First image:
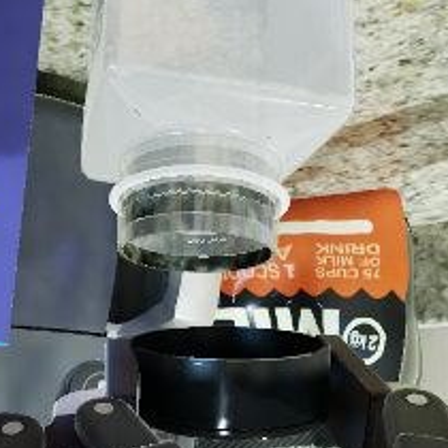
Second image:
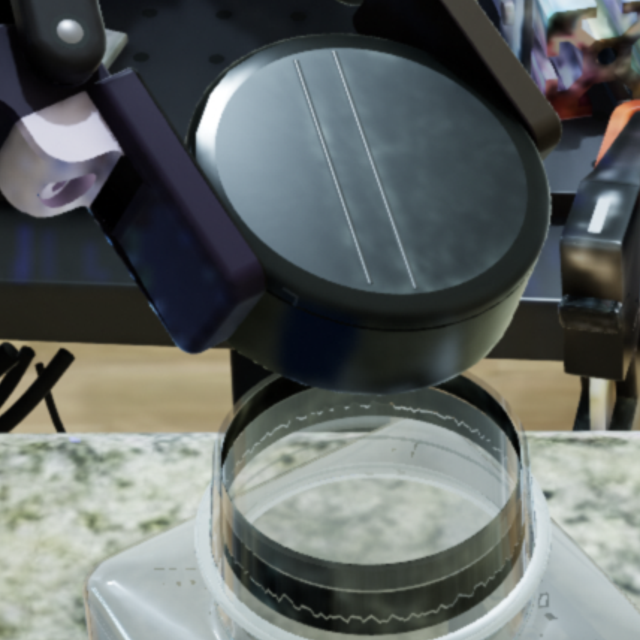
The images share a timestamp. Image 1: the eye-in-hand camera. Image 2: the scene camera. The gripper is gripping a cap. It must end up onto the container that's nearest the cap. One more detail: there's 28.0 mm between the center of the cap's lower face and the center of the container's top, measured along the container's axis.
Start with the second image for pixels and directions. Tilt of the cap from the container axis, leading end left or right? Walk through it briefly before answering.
Leading end at [342, 250]
10 mm back along its center line: [357, 208]
If it were straight, that would be at [341, 198]
The difference has a component of 16.3 px right
At about 6.75 px/mm, that's 16.3 / 6.75 = 2.4 mm
Its tail end leans asin(2.4 / 10) = 14° that way, so its leading end points left
Final answer: left

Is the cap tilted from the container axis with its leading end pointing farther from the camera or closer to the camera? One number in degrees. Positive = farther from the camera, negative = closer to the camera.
11

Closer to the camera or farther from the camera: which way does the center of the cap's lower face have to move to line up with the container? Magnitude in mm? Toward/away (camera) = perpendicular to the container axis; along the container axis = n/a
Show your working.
The second image: leading end at [342, 250], container at [370, 455]
The first image: leading end at [226, 340], container at [196, 254]
Let g be the gap along the axis, d the offset away from the second image's camera, and s the offset to the right in the second image
s ≈ -3.2 mm
In the second image it looks 30.9 mm out along the axis: 0.72 g + 0.7 d = 30.9
In the first image it looks 23.5 mm out along the axis: 0.96 g - 0.18 d + 0.2 s = 23.5
Solving: g = 28.0 mm, d = 15.3 mm
Final answer: closer, 15.3 mm
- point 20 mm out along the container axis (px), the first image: [194, 318]
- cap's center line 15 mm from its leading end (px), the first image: [226, 393]
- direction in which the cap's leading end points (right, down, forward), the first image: [-0.01, -1.00, -0.09]
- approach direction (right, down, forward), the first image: [0.05, -0.98, 0.21]
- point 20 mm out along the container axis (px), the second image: [367, 358]
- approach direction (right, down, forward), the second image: [0.04, 0.77, 0.64]
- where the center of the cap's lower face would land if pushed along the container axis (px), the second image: [347, 386]
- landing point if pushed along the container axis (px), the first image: [228, 243]

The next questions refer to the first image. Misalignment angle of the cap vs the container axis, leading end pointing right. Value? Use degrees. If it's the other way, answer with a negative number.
-1
